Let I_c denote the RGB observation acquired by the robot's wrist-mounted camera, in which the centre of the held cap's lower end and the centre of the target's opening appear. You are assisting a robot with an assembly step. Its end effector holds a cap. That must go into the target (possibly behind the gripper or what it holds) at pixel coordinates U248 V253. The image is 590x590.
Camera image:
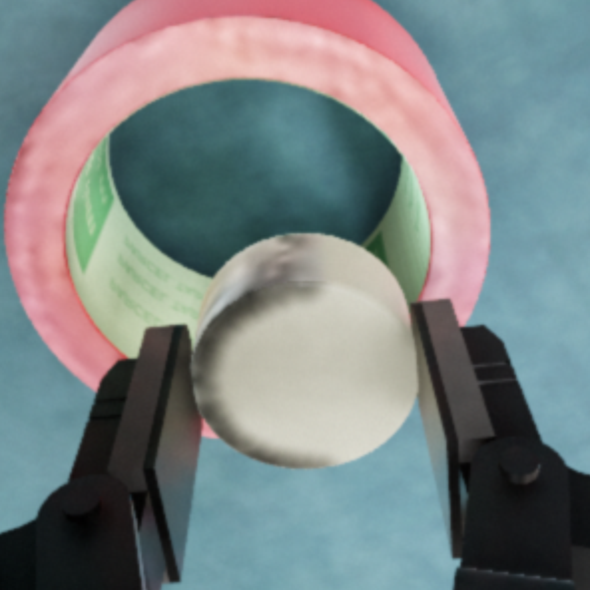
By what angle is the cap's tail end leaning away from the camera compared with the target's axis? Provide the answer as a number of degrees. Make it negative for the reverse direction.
-1
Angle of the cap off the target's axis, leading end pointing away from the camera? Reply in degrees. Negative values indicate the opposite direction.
1
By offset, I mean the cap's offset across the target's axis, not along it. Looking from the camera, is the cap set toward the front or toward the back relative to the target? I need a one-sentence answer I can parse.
It is set toward the back.
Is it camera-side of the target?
No.
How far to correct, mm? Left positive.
11.2 mm
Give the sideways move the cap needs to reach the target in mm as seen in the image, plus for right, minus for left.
-11.2 mm
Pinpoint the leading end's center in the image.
(303, 323)
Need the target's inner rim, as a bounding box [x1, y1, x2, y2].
[63, 78, 432, 400]
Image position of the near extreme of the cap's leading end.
(306, 230)
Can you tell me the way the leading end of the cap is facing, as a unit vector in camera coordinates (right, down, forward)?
[-0.01, -0.39, 0.92]
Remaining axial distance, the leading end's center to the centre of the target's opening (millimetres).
14.5 mm
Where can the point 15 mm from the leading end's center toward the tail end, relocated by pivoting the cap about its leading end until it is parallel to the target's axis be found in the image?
(305, 372)
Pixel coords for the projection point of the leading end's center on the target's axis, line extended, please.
(245, 291)
